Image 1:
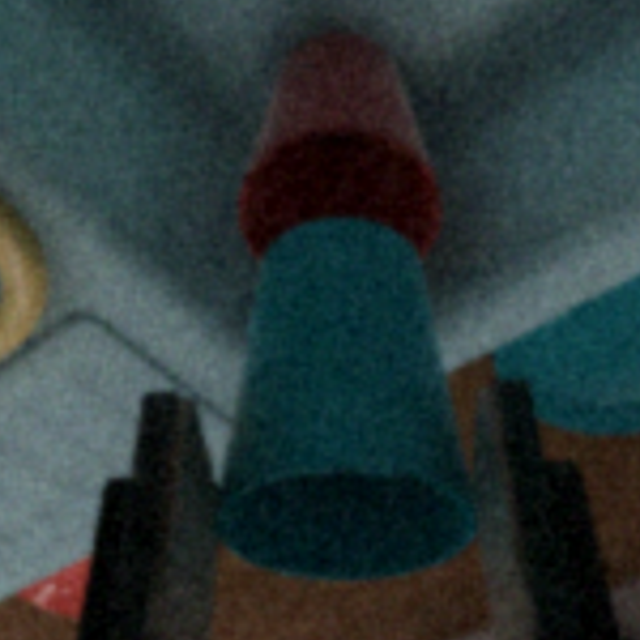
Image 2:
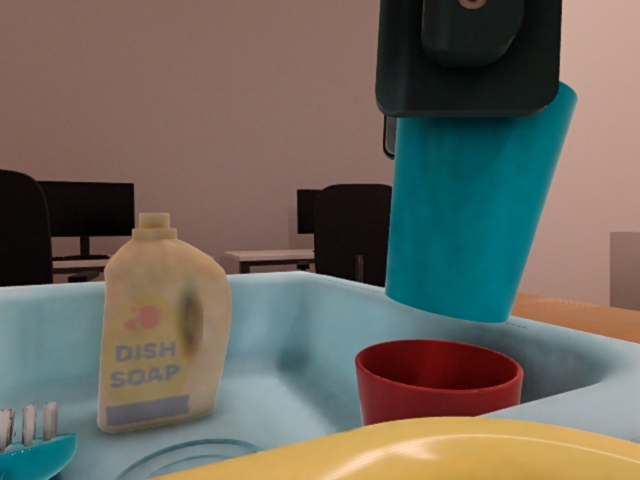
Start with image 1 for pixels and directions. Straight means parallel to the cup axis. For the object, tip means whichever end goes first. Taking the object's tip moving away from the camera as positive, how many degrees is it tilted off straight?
-10.3°
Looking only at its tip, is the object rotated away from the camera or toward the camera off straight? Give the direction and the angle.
Toward the camera, 10.3°
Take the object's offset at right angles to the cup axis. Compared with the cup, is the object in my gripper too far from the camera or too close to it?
It's too far from the camera.
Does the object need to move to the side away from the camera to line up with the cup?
No
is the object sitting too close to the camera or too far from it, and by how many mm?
too far from the camera, 2.5 mm
